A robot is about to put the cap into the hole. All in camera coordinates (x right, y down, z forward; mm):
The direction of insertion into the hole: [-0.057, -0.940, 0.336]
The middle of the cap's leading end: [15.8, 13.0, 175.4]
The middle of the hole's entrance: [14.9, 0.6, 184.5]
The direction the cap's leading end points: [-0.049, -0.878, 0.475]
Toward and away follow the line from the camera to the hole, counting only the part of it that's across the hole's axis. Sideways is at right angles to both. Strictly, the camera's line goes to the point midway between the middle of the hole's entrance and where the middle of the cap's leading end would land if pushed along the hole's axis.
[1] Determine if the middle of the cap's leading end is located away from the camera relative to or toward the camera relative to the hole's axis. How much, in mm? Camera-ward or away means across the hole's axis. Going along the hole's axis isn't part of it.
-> toward, 4.4 mm
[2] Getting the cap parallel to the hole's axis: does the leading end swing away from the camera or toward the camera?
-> toward
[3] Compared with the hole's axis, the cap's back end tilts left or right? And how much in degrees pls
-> right, 1°
